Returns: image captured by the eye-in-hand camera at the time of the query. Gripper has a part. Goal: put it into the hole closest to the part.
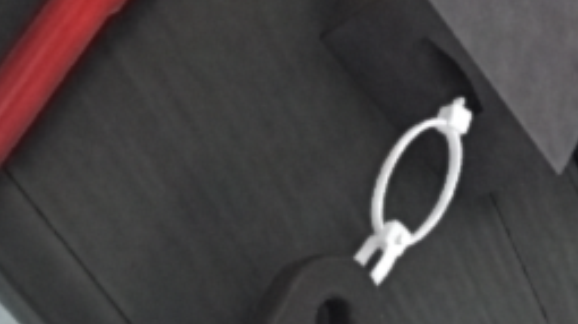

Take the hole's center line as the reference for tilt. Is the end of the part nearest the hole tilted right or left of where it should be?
right

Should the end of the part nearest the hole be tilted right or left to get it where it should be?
left

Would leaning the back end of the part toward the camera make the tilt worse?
No

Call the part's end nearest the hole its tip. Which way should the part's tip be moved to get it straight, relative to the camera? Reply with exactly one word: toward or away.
away
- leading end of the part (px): (463, 103)
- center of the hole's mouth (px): (448, 78)
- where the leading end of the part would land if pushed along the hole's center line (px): (470, 90)
